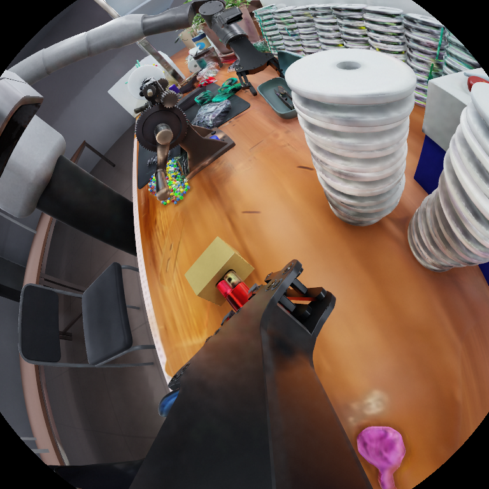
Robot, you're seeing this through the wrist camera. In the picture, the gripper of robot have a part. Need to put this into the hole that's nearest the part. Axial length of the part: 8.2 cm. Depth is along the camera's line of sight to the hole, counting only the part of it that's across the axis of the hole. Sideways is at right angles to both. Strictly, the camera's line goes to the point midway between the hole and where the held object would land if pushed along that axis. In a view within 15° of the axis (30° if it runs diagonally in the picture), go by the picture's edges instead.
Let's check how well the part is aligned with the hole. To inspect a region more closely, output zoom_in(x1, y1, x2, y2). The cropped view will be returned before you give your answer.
zoom_in(180, 230, 280, 330)
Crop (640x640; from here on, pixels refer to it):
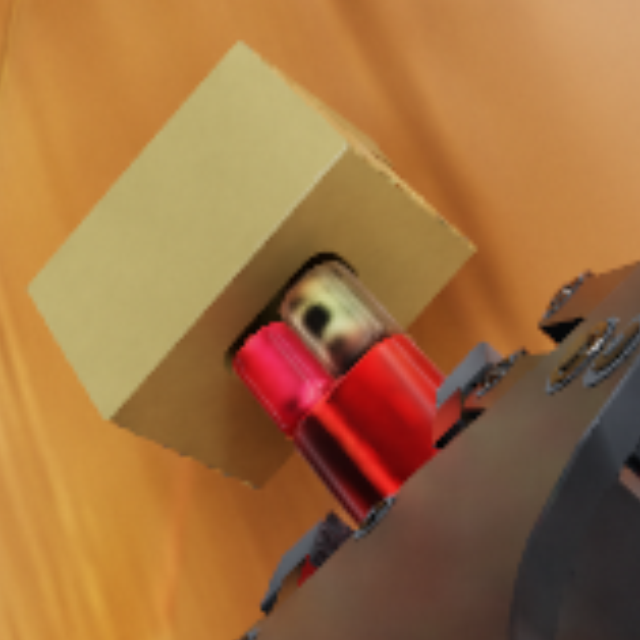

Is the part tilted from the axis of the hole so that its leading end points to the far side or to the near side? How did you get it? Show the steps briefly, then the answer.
If it were straight, the part would be seen about 48° from end-on
It's seen about 53° from end-on
Its tail end leans 53 - 48 = 5° to the far side, so its leading end points to the near side
So: near side

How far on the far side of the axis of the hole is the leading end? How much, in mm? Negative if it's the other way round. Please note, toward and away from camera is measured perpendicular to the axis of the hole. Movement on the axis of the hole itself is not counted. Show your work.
Leading end at x=288, y=316, hole at x=292, y=320
Gap along the axis ≈ 0.8 mm
Pushed straight in, it lands at x=286, y=313
Its miss has a component of 9.9 px to the near side
Scale that way ≈ 4.83 px/mm
Offset = 9.9 / 4.83 = 2.0 mm
So: -2.0
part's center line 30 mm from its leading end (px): x=411, y=462
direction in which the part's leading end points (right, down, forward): [-0.56, -0.51, 0.65]
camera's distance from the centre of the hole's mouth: 18.4 cm
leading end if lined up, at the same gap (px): x=294, y=324
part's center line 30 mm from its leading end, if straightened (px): x=405, y=452
